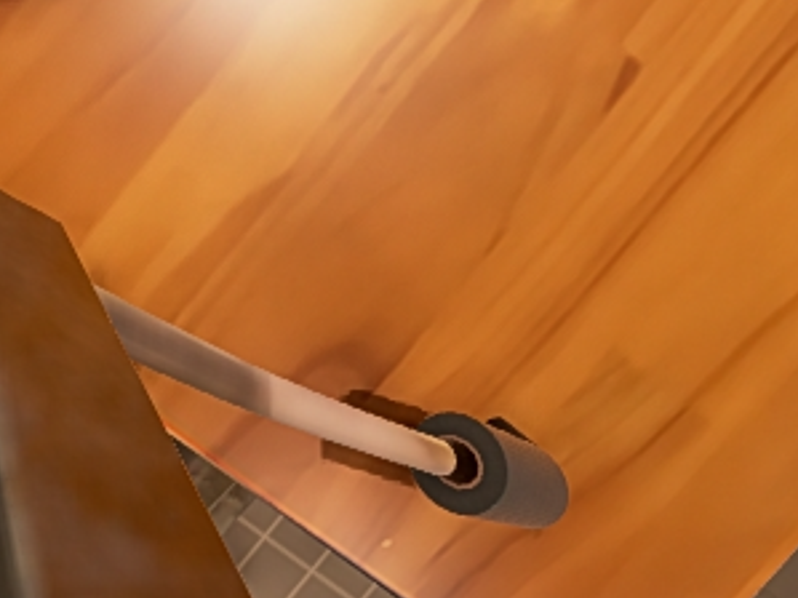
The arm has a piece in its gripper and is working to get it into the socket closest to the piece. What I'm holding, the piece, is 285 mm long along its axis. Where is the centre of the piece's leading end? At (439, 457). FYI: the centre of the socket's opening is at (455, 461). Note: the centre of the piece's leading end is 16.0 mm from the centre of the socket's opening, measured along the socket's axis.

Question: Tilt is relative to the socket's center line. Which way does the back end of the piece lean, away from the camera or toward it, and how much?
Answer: Away from the camera, 4 degrees.

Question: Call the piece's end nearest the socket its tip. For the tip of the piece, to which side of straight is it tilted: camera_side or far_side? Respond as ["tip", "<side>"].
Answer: ["tip", "camera_side"]

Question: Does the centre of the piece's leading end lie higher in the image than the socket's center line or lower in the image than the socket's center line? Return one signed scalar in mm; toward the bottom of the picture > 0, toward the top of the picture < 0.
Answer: 0

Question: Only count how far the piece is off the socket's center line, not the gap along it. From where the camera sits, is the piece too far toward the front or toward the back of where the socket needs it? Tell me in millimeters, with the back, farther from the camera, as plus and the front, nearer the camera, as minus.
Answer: -2 mm

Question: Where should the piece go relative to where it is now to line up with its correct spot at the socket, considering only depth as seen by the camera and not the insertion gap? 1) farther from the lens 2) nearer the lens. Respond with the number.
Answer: 1
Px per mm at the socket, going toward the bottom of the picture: 3.8
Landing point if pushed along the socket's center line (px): (462, 464)
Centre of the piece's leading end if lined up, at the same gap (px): (431, 453)
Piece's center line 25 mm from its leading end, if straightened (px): (395, 443)
